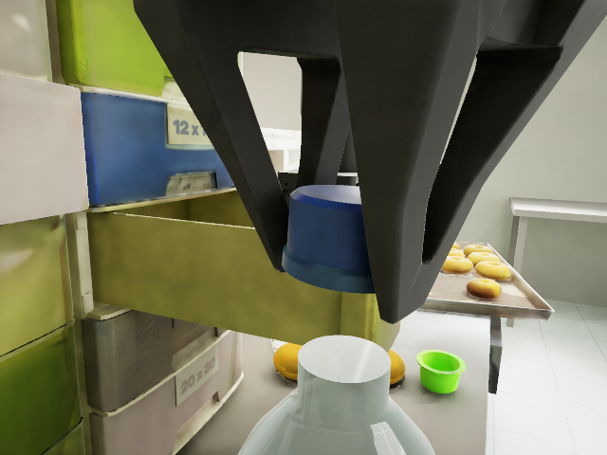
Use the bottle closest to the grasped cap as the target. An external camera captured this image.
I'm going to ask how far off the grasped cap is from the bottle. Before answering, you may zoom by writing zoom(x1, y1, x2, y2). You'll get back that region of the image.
zoom(180, 120, 500, 440)
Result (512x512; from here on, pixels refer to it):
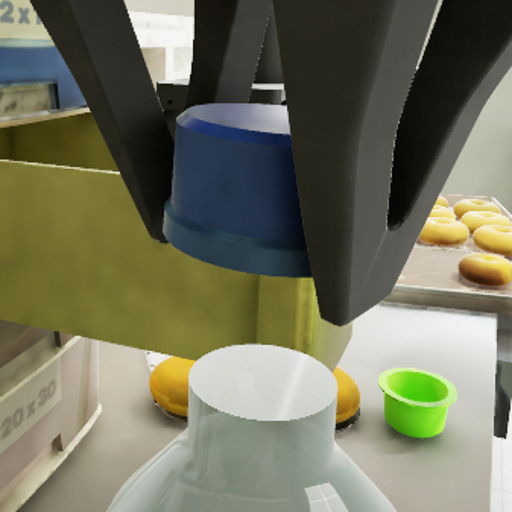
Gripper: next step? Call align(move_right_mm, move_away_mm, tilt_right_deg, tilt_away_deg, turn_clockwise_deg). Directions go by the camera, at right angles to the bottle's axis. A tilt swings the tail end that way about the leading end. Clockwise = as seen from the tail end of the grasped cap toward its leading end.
align(0.1, 0.2, -3, 2, 0)
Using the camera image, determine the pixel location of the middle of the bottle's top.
(262, 378)
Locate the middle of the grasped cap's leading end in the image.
(268, 235)
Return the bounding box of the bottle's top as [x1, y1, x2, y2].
[188, 344, 337, 421]
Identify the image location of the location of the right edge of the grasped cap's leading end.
(375, 246)
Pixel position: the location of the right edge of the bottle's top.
(338, 384)
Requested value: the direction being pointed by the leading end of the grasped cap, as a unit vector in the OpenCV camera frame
[-0.07, 0.97, 0.24]
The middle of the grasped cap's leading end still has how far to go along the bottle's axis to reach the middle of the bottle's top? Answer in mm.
26 mm
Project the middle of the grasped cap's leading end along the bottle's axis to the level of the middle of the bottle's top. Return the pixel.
(261, 379)
